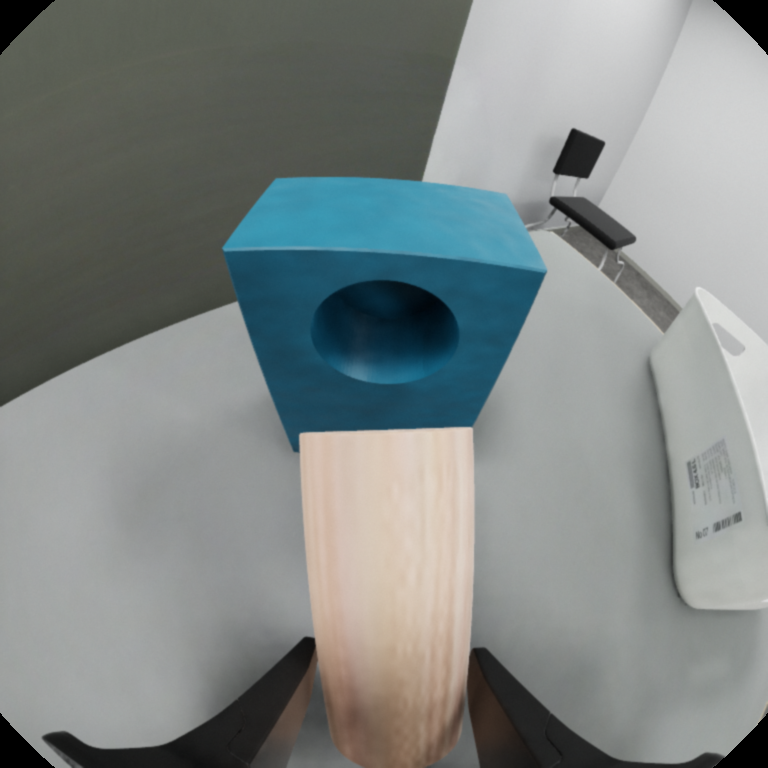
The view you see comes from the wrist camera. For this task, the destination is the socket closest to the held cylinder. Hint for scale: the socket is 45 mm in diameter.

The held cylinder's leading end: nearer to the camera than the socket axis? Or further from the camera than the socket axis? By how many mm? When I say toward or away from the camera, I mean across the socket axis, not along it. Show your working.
Leading end at (385, 430), socket at (384, 339)
Gap along the axis ≈ 30.0 mm
Pushed straight in, it lands at (390, 343)
Its miss has a component of 2.9 px further from the camera
Scale that way ≈ 2.24 px/mm
Offset = 2.9 / 2.24 = 1.3 mm
Final answer: Further, 1.3 mm
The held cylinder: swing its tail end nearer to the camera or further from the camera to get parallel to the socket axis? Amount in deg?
Nearer, 29°
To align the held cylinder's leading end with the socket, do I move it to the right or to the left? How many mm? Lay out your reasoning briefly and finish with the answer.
Leading end at (385, 430), socket at (384, 339)
Gap along the axis ≈ 30.0 mm
Pushed straight in, it lands at (390, 343)
Its miss has a component of 6.3 px to the right
Scale that way ≈ 3.31 px/mm
Offset = 6.3 / 3.31 = 1.9 mm
Final answer: Left, 1.9 mm
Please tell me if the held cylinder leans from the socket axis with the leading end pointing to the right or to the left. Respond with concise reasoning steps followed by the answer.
Leading end at (385, 430)
50 mm back along its center line: (391, 608)
If it were straight, that would be at (374, 638)
The difference has a component of 19.4 px to the right
At about 4.17 px/mm, that's 19.4 / 4.17 = 4.7 mm
Its tail end leans asin(4.7 / 50) = 5° that way, so its leading end points to the left
Final answer: Left
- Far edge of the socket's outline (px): (382, 383)
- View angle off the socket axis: 47°
